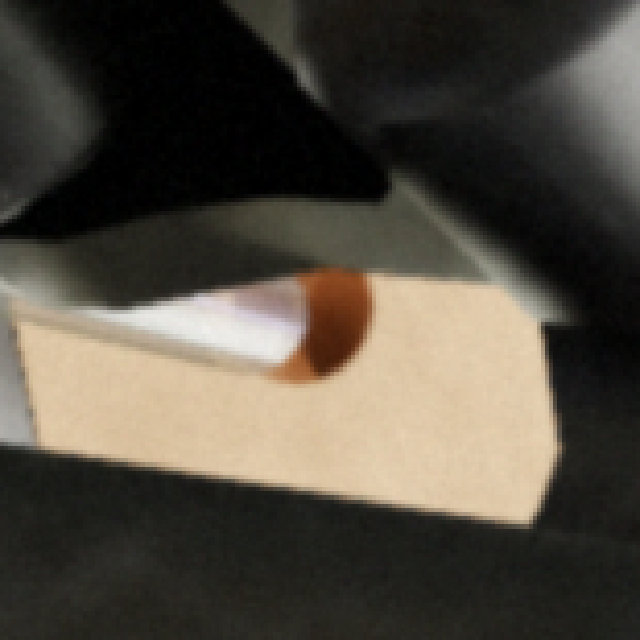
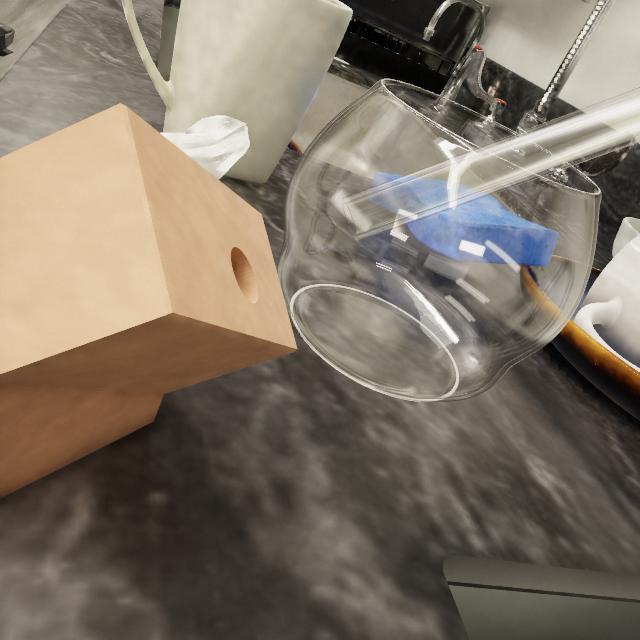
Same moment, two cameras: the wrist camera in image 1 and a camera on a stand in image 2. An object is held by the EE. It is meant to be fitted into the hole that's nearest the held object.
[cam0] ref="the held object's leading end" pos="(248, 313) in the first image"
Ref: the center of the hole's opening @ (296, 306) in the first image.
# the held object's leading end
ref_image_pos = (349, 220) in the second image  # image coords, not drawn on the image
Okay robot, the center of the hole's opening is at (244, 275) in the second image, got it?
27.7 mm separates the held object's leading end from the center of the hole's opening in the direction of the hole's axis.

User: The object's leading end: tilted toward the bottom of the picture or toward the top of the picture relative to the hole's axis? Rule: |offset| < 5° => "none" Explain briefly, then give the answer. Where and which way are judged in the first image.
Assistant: Leading end at (248, 313)
10 mm back along its center line: (217, 304)
If it were straight, that would be at (217, 304)
The difference has a component of 0.8 px toward the top of the picture
At about 12.31 px/mm, that's 0.8 / 12.31 = 0.1 mm
Its rear end leans asin(0.1 / 10) = 1° that way, so its leading end points toward the bottom of the picture
So: none
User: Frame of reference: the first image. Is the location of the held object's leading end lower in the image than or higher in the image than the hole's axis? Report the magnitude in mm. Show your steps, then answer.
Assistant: Leading end at (248, 313), hole at (296, 306)
Gap along the axis ≈ 27.7 mm
Pushed straight in, it lands at (325, 334)
Its miss has a component of 28.3 px toward the bottom of the picture
Scale that way ≈ 11.04 px/mm
Offset = 28.3 / 11.04 = 2.6 mm
So: 2.6 mm lower
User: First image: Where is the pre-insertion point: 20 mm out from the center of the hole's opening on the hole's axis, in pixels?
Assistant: (240, 290)
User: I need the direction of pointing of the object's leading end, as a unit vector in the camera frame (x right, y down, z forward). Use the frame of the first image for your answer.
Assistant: [0.37, 0.09, 0.93]
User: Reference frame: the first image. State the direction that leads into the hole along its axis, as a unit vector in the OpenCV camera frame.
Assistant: [0.37, 0.09, 0.93]
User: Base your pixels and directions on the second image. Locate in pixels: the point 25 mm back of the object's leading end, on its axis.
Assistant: (459, 180)
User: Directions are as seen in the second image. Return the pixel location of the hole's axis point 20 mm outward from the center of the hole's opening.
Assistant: (323, 246)
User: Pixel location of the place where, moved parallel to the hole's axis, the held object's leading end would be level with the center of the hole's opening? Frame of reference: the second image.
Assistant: (238, 261)
